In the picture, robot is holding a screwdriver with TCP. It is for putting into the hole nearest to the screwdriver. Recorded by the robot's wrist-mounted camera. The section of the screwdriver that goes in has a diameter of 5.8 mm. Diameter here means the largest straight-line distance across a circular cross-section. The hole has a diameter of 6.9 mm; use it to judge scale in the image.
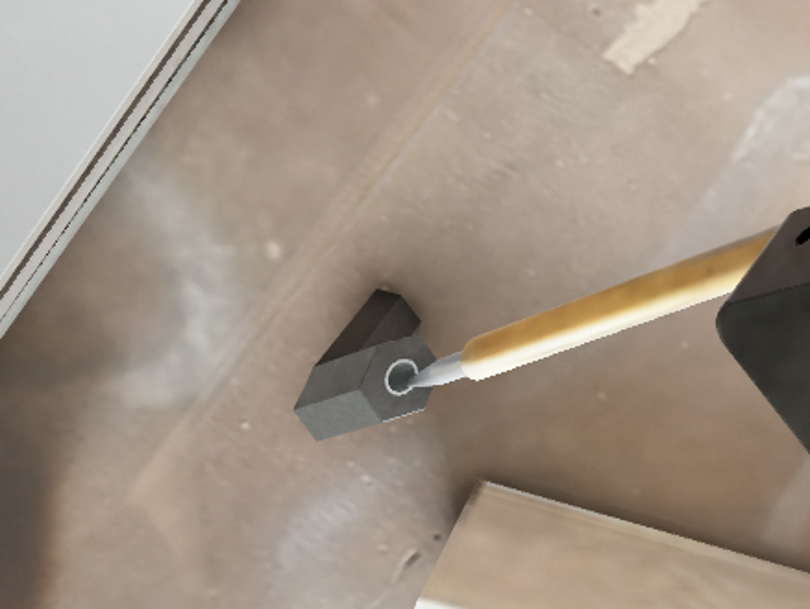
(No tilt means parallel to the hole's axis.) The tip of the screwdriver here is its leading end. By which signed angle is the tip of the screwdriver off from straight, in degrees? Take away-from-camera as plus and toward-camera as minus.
-4°
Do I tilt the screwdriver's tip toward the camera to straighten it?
No.
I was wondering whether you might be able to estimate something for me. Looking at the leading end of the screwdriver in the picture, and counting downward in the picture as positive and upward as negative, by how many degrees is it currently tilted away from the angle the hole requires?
+2°
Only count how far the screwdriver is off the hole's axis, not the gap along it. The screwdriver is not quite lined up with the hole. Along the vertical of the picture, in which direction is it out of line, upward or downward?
Downward
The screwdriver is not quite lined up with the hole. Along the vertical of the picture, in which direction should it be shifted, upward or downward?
Upward
